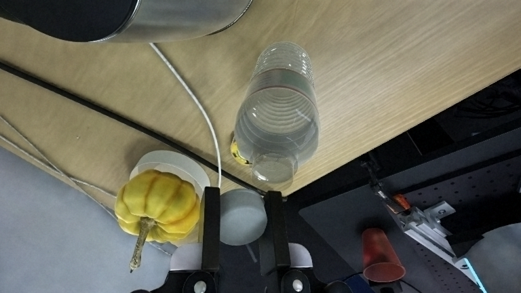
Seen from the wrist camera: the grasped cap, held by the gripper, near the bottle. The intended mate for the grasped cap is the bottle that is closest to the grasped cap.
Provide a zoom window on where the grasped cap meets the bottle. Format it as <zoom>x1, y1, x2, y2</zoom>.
<zoom>160, 100, 320, 260</zoom>
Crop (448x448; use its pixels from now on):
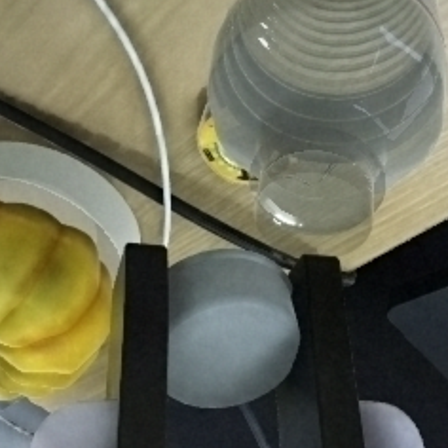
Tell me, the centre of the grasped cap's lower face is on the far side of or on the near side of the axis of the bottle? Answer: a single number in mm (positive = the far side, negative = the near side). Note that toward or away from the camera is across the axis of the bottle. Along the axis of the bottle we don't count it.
6.2
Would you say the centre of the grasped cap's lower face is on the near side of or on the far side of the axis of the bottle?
Far side
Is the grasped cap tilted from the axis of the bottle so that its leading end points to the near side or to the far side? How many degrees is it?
Far side, 10.1°
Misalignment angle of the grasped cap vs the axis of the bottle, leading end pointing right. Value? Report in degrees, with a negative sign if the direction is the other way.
-16.8
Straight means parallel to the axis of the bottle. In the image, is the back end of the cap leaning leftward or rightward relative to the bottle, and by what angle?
Rightward, 16.8°
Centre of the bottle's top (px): (315, 195)
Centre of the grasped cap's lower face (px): (218, 308)
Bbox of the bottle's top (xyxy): [257, 150, 373, 236]
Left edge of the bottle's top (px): (258, 185)
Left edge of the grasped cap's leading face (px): (140, 311)
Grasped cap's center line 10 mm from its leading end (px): (225, 348)
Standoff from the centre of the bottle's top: 29.5 mm
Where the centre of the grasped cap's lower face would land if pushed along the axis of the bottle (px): (242, 203)
